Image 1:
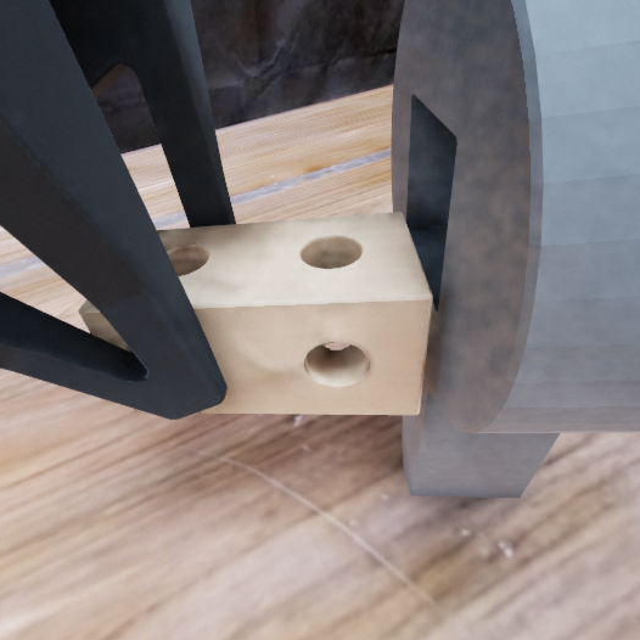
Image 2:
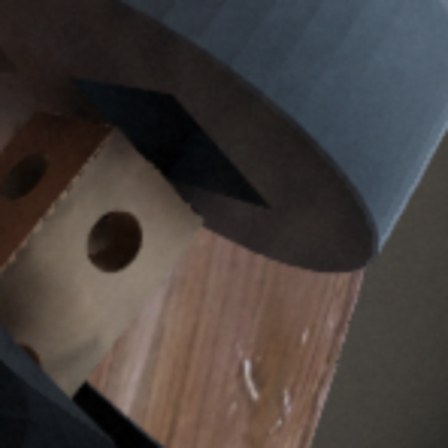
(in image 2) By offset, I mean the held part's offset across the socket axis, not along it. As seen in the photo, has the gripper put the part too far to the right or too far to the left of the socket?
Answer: It has put it too far to the left.
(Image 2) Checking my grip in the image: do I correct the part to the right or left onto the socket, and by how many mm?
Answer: Right, 5 mm
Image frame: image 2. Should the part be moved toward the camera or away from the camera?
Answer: toward the camera
